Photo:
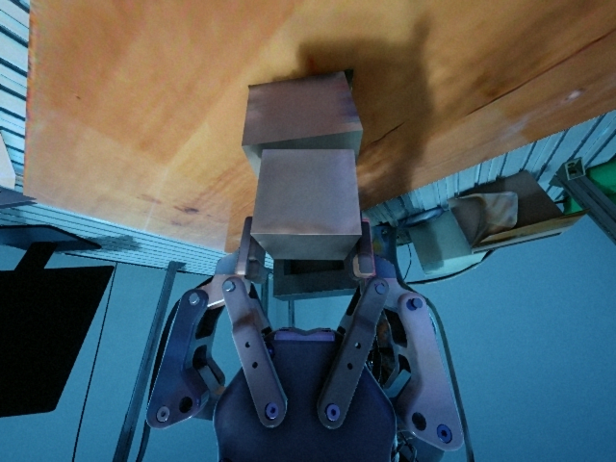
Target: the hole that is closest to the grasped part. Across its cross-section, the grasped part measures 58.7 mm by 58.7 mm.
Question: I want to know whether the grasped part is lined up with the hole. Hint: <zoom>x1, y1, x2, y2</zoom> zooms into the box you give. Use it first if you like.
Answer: <zoom>210, 130, 400, 320</zoom>
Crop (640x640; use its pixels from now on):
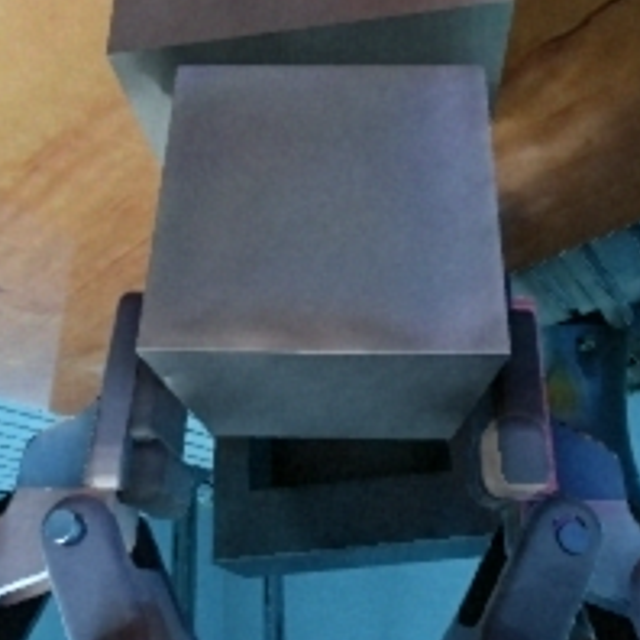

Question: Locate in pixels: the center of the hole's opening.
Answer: (341, 385)

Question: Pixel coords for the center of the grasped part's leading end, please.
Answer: (332, 327)

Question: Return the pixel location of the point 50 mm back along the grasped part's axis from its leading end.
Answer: (327, 221)

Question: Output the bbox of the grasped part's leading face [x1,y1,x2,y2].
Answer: [210, 229, 451, 440]

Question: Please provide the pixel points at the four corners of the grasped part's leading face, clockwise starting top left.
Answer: (230, 229), (440, 230), (451, 440), (210, 436)

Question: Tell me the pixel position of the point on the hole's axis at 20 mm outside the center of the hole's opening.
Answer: (333, 359)

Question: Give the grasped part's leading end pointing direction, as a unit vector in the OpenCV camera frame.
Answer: [0.02, 0.37, 0.93]

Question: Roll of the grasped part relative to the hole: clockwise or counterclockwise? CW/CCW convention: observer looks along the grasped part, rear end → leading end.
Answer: clockwise

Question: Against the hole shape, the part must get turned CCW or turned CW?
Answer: CCW

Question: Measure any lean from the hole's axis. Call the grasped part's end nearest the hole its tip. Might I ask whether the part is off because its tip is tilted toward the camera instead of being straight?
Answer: No

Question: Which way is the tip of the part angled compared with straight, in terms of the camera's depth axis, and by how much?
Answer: Away from the camera, 6°

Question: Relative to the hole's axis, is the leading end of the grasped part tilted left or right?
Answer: left

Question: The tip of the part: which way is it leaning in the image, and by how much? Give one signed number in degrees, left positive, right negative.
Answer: 4°
